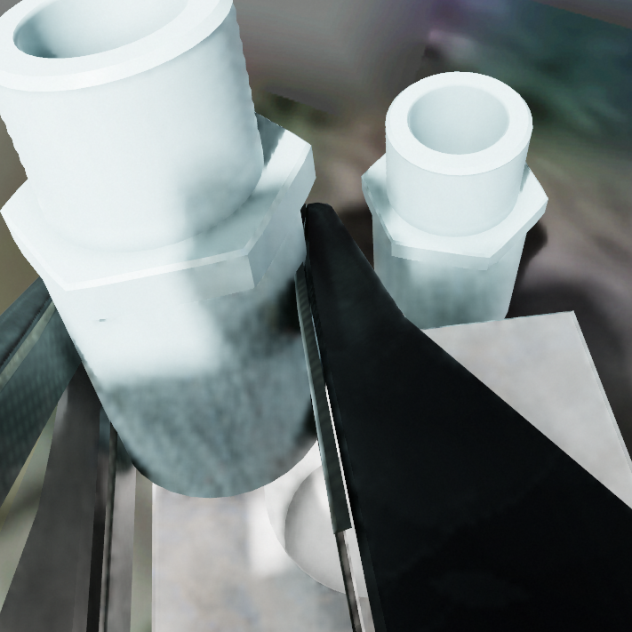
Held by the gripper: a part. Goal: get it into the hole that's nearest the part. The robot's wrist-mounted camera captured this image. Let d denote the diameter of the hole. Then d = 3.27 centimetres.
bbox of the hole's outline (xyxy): [264, 393, 469, 597]
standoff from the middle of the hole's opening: 26.1 mm
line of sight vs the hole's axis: 17°
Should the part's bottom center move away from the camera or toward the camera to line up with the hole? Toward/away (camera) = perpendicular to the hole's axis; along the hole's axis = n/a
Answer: toward
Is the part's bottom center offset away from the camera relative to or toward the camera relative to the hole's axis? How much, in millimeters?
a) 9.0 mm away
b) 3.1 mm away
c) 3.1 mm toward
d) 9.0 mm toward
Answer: a
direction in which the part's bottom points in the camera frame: [0.21, 0.76, 0.62]
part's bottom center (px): (221, 400)
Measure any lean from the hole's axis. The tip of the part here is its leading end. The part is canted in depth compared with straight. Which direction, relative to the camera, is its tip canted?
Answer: Toward the camera
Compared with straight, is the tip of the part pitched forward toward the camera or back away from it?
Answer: The tip is pitched forward toward the camera.
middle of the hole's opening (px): (364, 487)
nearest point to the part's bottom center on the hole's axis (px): (358, 428)
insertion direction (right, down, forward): [0.21, 0.59, 0.78]
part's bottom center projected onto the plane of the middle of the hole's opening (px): (247, 461)
